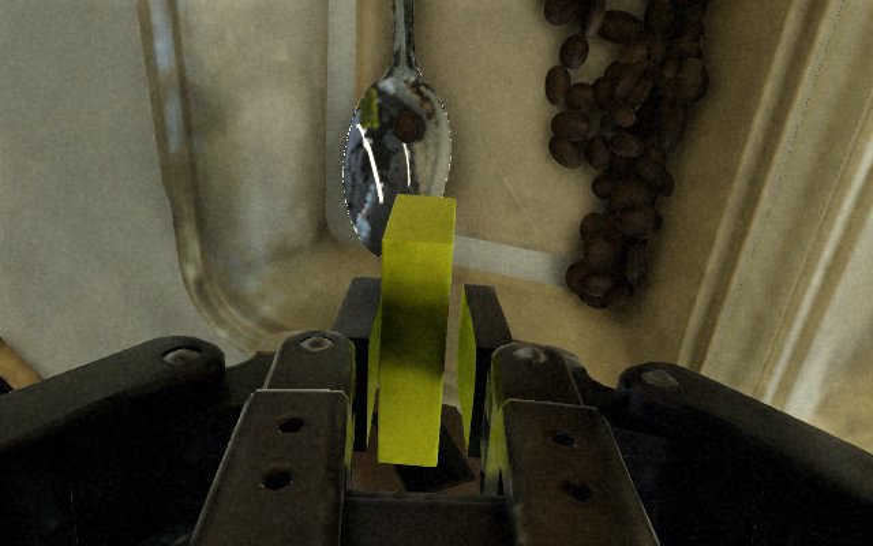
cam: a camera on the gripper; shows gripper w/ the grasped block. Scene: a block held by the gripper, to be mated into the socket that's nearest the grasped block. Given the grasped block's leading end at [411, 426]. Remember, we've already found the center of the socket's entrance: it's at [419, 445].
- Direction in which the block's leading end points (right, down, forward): [-0.06, 0.90, 0.44]
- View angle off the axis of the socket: 46.8°
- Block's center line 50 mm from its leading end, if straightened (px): [419, 253]
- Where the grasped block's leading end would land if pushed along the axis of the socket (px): [409, 482]
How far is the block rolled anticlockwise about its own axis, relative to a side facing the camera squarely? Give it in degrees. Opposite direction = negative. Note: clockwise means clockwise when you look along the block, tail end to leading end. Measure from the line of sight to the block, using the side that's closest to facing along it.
-2.8
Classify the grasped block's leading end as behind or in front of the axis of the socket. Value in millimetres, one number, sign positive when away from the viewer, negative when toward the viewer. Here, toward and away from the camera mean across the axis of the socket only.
-15
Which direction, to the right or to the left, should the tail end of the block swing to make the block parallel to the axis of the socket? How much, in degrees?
Left, 0.3°
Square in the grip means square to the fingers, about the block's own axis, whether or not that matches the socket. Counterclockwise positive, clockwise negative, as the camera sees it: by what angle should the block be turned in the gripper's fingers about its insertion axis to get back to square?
3.3°
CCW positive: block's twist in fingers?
-3.3°
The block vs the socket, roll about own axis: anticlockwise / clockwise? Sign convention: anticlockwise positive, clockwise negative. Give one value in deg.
-25.9
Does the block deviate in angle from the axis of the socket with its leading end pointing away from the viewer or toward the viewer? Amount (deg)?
Toward, 1.1°
